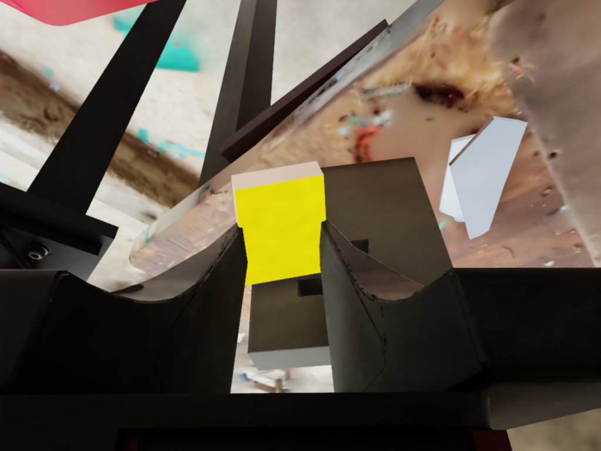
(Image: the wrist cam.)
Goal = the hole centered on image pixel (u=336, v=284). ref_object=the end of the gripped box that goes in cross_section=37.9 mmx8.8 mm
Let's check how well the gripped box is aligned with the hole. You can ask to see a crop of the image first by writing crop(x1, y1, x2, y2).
crop(150, 110, 400, 360)
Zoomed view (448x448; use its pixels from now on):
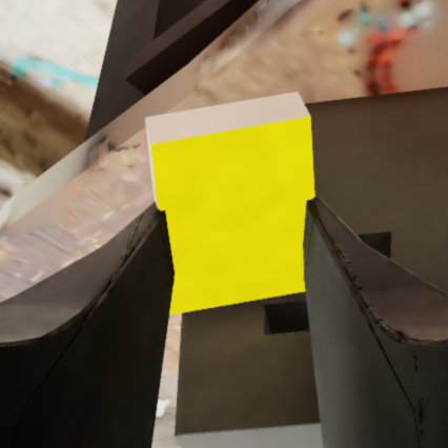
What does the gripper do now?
Tilt the gripped box's rear end 11° left and 6° closer to the camera, pivoting on its leading end. Twist it 13° clockwise, as seen from its rear end. Move the gripped box 22 mm right and 1 mm farther from the camera. Then push it straight in.
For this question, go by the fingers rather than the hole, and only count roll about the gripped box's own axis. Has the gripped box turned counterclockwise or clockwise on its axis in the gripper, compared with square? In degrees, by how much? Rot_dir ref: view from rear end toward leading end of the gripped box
14° counterclockwise
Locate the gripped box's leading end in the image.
[242, 288]
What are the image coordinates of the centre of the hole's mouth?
[333, 312]
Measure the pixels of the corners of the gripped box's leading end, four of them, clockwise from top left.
[164, 287], [309, 263], [319, 288], [169, 315]
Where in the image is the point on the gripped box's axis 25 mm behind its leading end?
[244, 214]
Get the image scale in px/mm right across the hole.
3.7
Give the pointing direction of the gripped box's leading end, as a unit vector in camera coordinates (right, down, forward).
[-0.05, 0.74, 0.67]
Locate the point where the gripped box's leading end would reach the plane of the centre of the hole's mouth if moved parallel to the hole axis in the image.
[254, 330]
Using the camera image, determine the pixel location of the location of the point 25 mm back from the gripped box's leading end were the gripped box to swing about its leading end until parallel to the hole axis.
[224, 226]
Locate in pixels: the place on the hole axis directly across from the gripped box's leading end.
[329, 269]
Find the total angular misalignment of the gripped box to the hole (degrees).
13
